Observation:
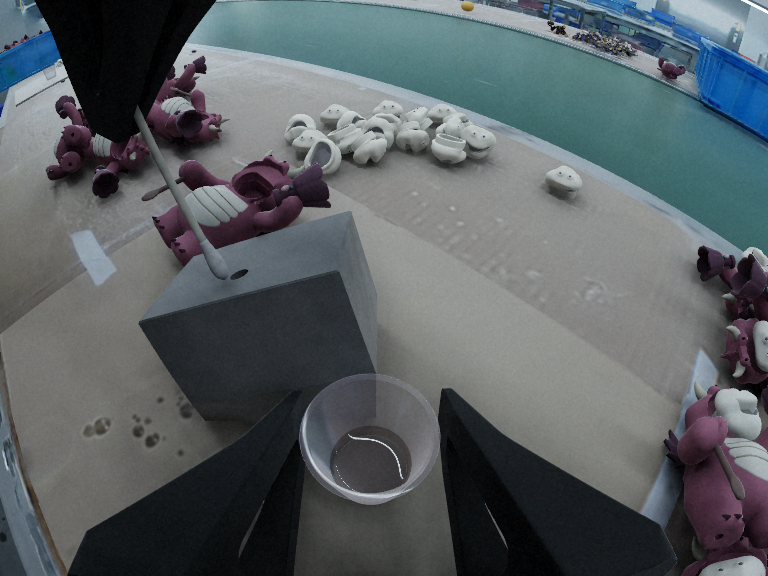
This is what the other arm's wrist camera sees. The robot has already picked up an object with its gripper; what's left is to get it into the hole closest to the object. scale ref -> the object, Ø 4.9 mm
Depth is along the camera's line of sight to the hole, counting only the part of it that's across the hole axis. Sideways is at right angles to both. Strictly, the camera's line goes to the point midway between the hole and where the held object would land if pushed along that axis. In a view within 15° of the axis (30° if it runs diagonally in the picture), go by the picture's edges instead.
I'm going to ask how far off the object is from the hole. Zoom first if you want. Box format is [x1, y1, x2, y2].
[150, 180, 280, 310]
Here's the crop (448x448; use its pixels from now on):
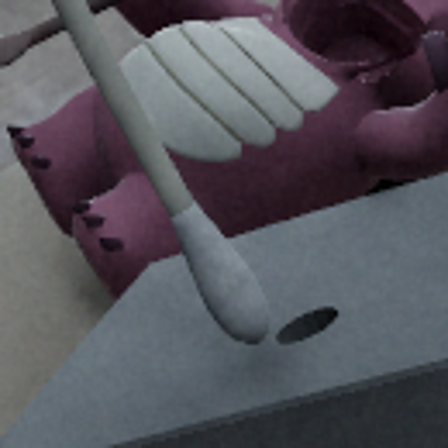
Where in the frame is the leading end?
[259, 341]
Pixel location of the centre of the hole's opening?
[307, 325]
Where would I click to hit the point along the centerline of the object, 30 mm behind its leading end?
[90, 43]
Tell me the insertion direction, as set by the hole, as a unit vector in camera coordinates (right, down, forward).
[0.25, 0.84, 0.48]
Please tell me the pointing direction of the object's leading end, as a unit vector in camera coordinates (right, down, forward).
[0.31, 0.78, 0.55]
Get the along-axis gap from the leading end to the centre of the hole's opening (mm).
1.2 mm
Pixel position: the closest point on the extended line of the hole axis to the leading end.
[302, 314]
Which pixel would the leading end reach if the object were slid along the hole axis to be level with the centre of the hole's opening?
[265, 352]
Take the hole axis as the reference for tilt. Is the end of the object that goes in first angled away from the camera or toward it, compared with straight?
away
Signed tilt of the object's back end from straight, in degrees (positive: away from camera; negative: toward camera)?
-3°
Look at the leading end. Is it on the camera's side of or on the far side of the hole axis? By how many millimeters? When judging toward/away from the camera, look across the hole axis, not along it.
camera's side, 1.5 mm
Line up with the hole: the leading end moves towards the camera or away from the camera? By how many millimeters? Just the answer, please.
away, 1.5 mm
